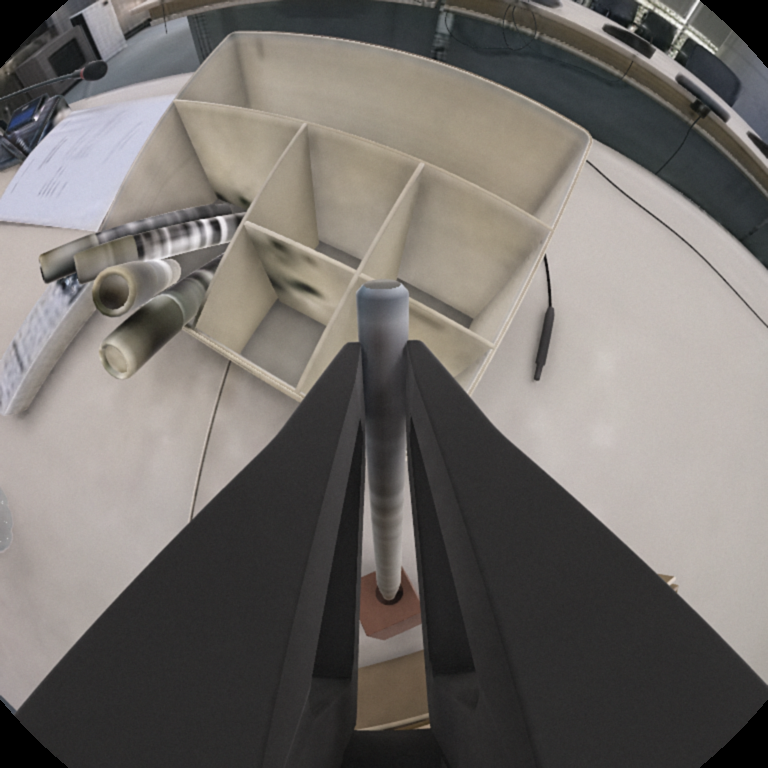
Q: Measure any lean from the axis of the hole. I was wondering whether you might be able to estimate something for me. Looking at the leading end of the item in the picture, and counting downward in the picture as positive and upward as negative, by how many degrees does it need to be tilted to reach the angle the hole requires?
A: -11°

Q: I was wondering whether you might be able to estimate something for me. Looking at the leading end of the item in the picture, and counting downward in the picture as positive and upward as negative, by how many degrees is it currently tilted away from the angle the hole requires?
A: +11°

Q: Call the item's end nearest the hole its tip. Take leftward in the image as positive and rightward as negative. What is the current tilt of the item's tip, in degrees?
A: 10°

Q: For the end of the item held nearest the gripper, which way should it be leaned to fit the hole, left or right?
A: left

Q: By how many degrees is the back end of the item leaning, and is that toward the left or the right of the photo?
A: 10°, toward the right.

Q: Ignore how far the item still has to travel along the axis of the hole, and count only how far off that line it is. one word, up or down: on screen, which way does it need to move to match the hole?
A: up

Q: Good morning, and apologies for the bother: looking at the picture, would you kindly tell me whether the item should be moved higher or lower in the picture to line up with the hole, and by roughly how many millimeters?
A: Higher, by 1.9 mm
